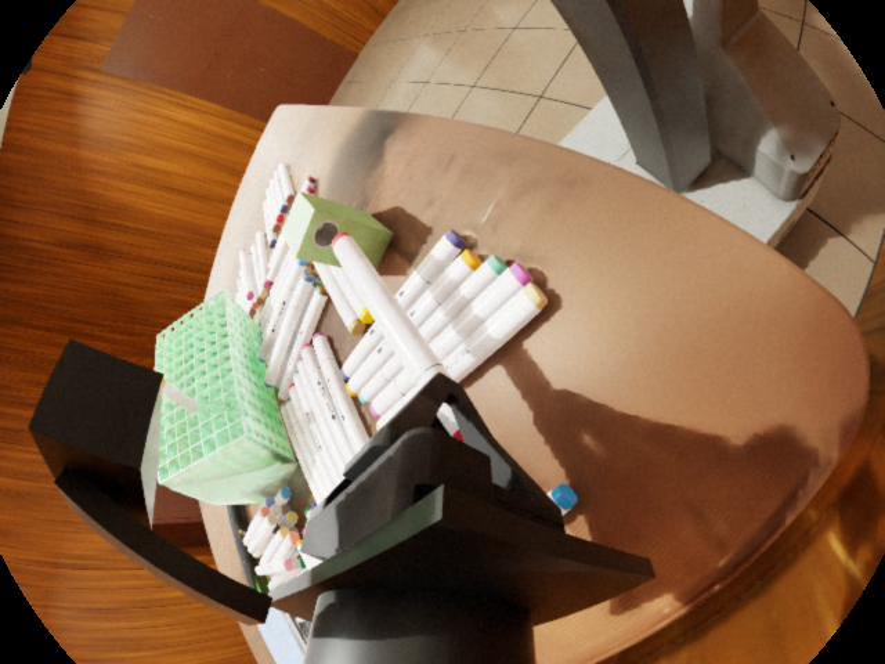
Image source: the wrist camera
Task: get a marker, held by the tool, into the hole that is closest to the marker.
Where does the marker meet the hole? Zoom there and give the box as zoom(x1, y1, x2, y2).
zoom(270, 180, 420, 330)
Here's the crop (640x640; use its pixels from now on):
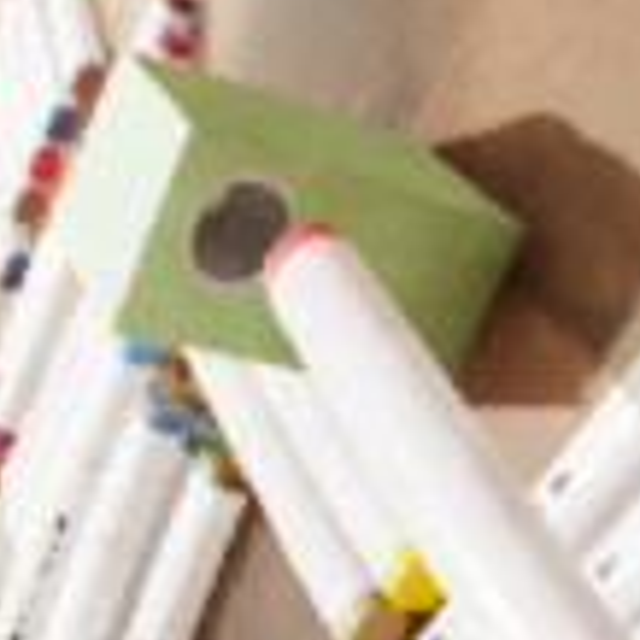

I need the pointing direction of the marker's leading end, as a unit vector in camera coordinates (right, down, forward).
[-0.54, -0.71, 0.45]

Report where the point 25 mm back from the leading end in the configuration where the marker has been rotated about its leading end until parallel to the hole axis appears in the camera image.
(359, 325)

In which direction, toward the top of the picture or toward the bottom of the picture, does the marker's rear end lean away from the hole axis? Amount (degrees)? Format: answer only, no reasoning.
11° down

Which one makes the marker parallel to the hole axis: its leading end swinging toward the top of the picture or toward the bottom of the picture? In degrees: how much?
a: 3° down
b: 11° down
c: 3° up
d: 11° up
b

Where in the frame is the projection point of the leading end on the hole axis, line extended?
(297, 304)

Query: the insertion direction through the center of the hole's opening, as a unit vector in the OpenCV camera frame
[-0.56, -0.59, 0.59]

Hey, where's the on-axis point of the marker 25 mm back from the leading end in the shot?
(361, 351)

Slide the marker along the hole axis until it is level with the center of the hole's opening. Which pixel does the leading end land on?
(243, 191)

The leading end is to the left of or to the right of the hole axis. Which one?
Right

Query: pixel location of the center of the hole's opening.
(240, 233)

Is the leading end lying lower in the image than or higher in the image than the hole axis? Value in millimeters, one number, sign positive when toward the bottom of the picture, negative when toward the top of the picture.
-7.7

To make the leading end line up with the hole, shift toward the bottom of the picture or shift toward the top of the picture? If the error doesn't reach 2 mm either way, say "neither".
Down

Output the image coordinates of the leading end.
(301, 258)
